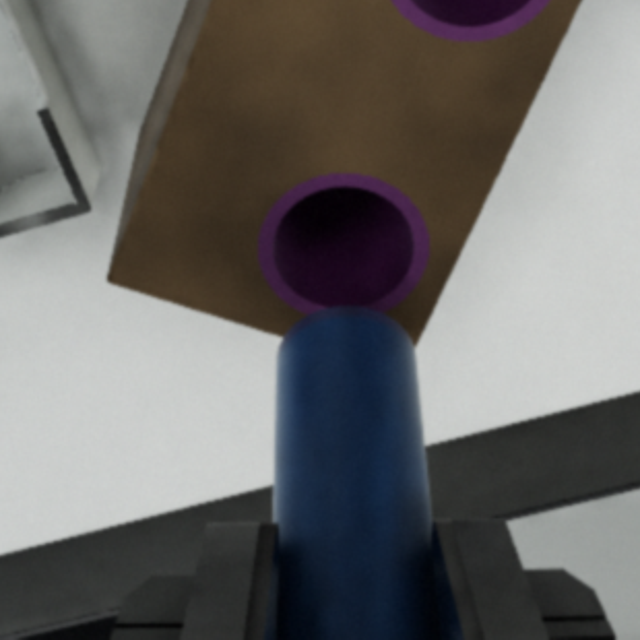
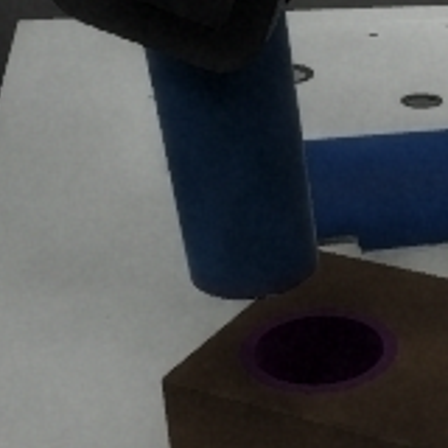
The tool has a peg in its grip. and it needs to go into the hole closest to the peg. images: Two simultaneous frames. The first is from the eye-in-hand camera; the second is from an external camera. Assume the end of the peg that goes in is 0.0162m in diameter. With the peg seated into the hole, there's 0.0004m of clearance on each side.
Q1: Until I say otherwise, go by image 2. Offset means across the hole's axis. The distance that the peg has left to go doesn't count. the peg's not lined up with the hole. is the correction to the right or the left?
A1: to the right
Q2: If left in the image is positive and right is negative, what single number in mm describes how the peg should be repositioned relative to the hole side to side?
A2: -7.4 mm
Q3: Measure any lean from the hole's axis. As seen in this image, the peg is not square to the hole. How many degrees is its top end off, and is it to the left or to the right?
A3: 4 degrees, to the left
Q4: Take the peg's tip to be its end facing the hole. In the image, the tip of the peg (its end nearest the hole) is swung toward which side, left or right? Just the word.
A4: right
